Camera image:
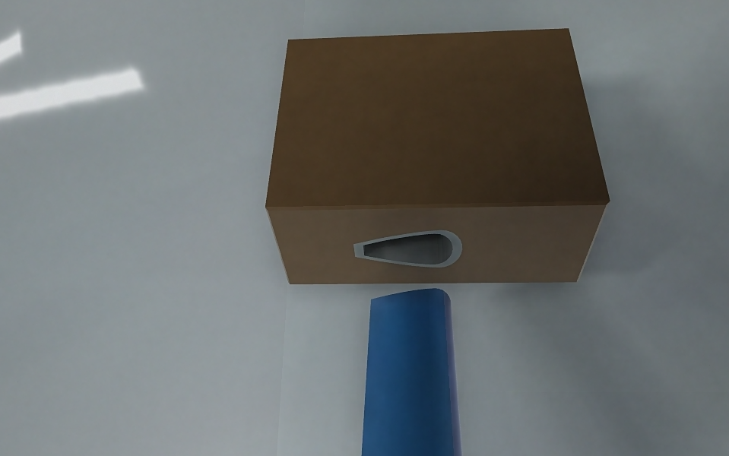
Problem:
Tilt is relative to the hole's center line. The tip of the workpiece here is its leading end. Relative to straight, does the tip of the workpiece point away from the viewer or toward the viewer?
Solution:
away

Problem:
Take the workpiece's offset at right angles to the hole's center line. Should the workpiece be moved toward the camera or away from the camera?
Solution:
toward the camera
